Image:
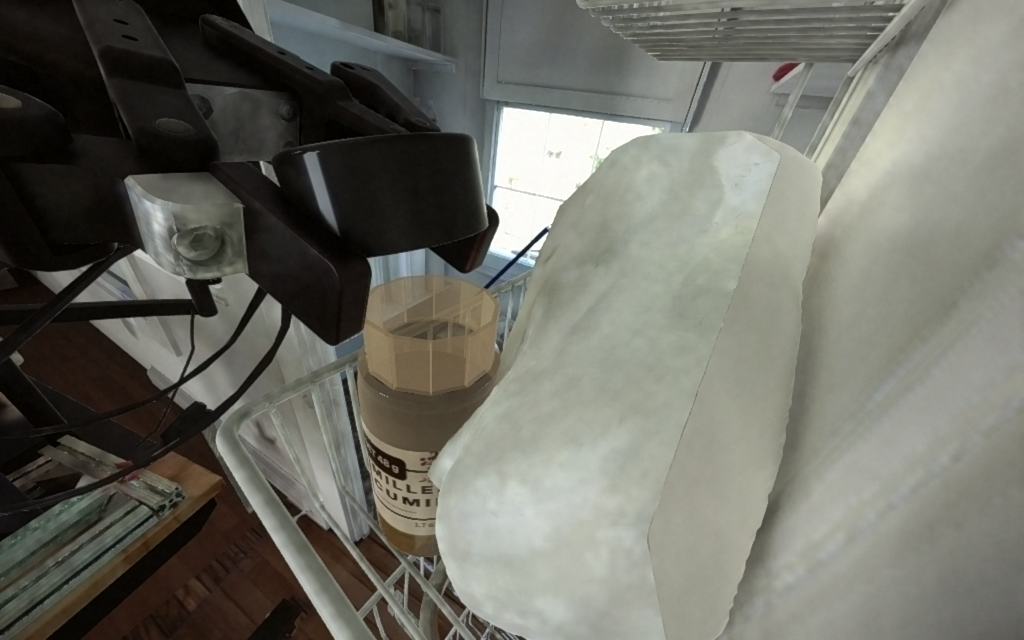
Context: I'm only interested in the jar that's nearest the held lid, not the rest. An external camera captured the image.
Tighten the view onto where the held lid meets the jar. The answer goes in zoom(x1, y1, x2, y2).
zoom(200, 130, 530, 460)
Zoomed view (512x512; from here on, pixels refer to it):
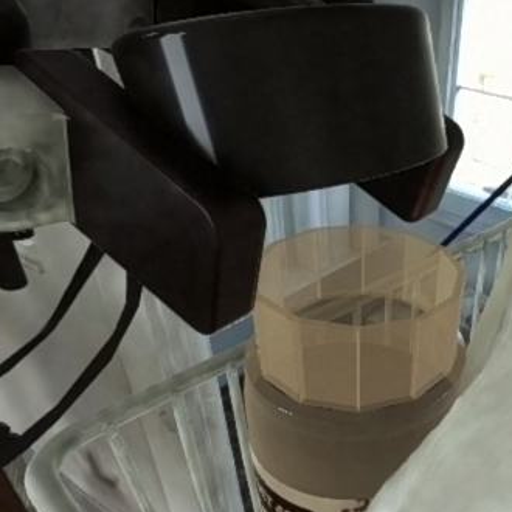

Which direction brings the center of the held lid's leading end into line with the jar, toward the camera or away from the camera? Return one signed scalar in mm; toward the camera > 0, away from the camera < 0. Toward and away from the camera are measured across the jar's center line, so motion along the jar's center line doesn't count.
3

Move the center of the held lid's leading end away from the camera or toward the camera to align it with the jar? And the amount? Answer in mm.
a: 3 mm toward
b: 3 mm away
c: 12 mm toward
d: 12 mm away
a

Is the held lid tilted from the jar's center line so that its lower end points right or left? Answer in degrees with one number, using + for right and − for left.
12

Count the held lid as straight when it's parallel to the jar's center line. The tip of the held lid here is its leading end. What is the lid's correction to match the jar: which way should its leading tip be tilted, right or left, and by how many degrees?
Left, 12 degrees

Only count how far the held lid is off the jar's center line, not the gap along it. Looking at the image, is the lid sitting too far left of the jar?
Yes

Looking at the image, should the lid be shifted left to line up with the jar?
No

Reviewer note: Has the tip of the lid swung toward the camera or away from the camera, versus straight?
The tip has swung 11° toward the camera.

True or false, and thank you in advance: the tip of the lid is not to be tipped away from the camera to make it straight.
False

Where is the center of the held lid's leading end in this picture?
(314, 166)

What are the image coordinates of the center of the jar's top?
(359, 267)

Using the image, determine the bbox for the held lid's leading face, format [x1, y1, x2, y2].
[165, 140, 447, 203]

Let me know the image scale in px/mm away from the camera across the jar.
2.8

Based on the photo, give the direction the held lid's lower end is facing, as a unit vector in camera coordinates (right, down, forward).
[0.12, 0.90, 0.41]

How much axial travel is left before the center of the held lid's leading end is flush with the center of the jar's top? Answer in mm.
17 mm

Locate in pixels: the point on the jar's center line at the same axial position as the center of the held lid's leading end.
(359, 175)

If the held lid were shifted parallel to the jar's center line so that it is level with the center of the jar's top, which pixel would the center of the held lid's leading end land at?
(319, 258)

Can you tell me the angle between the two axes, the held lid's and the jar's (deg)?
16
